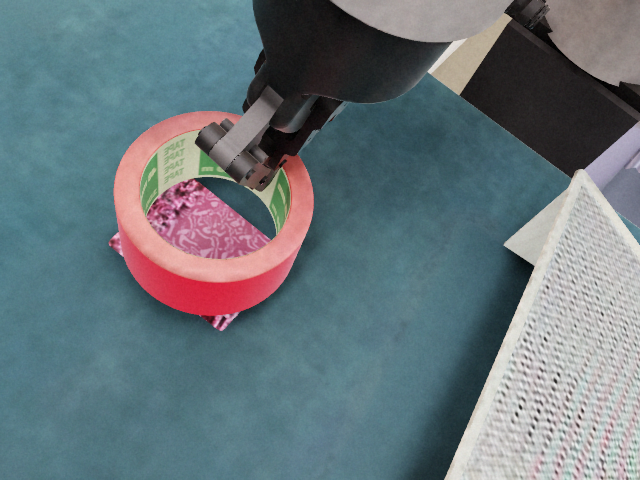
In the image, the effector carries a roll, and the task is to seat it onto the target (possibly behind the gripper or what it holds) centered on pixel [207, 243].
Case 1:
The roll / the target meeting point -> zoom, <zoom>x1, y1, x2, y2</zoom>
<zoom>0, 110, 350, 460</zoom>
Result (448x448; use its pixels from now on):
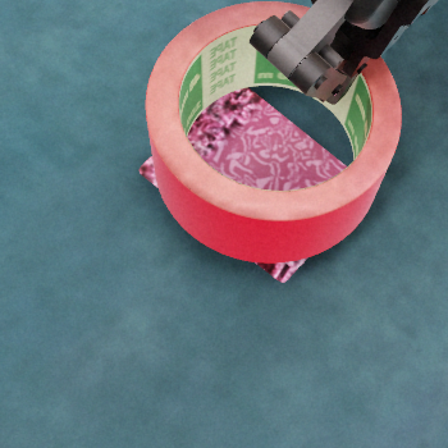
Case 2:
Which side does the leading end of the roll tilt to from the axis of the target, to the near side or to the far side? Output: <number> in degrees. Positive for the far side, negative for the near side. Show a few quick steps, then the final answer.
If it were straight, the roll would be seen about 27° from end-on
It's seen about 27° from end-on
Its back end leans 27 - 27 = 0°
So: 0
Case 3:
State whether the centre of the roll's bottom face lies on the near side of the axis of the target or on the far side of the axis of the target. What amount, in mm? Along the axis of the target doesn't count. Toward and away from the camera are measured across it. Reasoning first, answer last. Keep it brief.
Leading end at (270, 157), target at (265, 170)
Gap along the axis ≈ 19.2 mm
Pushed straight on, it lands at (267, 175)
Its miss has a component of 4.8 px to the near side
Scale that way ≈ 1.91 px/mm
Offset = 4.8 / 1.91 = 2.5 mm
So: near side, 2.5 mm
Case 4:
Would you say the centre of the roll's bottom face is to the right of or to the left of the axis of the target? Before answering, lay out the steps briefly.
Leading end at (270, 157), target at (265, 170)
Gap along the axis ≈ 19.2 mm
Pushed straight on, it lands at (267, 175)
Its miss has a component of 2.7 px right
Scale that way ≈ 2.15 px/mm
Offset = 2.7 / 2.15 = 1.3 mm
So: right
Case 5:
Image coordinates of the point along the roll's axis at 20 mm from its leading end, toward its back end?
(273, 137)
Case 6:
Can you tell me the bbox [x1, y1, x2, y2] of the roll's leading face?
[154, 64, 379, 263]
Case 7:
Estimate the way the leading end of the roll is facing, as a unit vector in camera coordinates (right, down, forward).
[-0.22, 0.44, 0.87]
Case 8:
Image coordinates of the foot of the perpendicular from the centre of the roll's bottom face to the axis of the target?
(268, 152)
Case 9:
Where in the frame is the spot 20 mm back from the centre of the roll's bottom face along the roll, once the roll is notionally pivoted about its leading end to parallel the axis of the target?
(274, 137)
